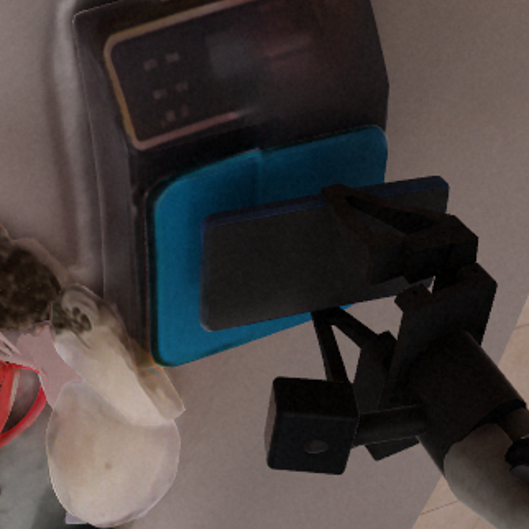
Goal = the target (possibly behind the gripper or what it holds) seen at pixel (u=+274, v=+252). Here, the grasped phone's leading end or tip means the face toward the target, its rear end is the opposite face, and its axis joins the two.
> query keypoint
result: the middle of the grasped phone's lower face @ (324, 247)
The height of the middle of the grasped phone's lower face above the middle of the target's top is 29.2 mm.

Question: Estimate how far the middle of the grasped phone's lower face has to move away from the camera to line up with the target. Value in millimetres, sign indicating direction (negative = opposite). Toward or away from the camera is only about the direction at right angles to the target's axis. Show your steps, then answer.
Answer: Leading end at (324, 247), target at (274, 252)
Gap along the axis ≈ 29.2 mm
Pushed straight on, it lands at (295, 215)
Its miss has a component of 9.9 px closer to the camera
Scale that way ≈ 1.06 px/mm
Offset = 9.9 / 1.06 = 9.3 mm
Answer: 9.3

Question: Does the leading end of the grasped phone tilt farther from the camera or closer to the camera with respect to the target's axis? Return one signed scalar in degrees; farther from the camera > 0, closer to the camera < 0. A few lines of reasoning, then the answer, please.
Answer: If it were straight, the grasped phone would be seen about 56° from end-on
It's seen about 48° from end-on
Its rear end leans 56 - 48 = 8° closer to the camera, so its leading end points farther from the camera
Answer: 8
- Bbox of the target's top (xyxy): [150, 120, 393, 377]
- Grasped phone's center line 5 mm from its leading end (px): (328, 253)
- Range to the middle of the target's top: 58.9 cm
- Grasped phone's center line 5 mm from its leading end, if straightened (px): (329, 253)
